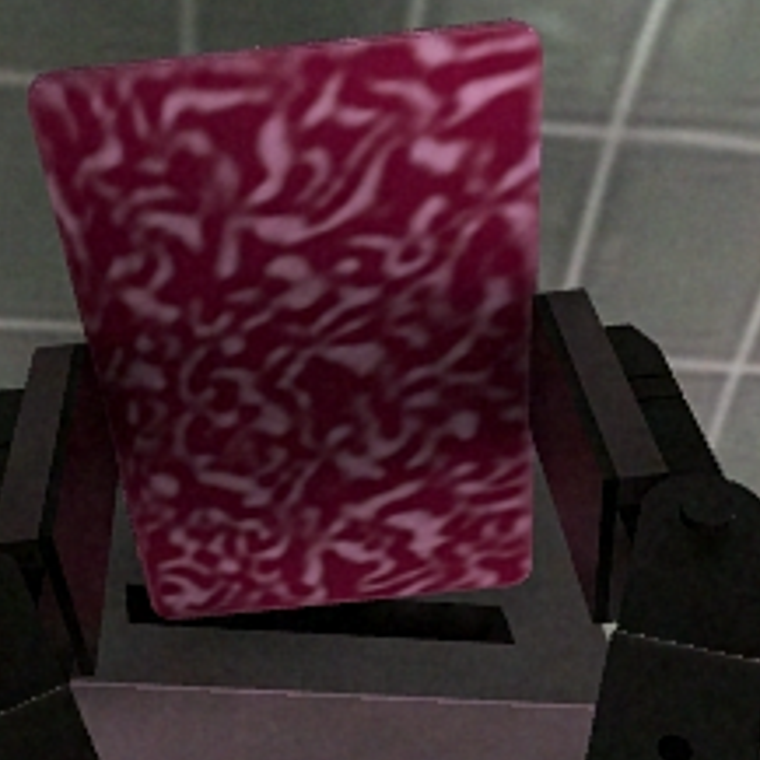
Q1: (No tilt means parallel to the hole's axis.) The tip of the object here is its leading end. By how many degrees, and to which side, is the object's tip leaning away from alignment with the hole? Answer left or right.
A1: 15 degrees, right
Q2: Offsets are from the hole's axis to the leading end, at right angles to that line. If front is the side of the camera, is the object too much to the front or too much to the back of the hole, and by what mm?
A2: Too much to the front, 6.1 mm.
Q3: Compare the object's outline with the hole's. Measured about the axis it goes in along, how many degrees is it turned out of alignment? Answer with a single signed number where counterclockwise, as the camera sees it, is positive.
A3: -2 degrees
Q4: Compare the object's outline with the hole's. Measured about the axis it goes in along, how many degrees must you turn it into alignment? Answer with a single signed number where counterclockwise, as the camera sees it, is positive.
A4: +2 degrees
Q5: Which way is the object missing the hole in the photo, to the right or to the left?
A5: It's missing it to the right.
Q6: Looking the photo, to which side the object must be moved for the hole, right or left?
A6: Left
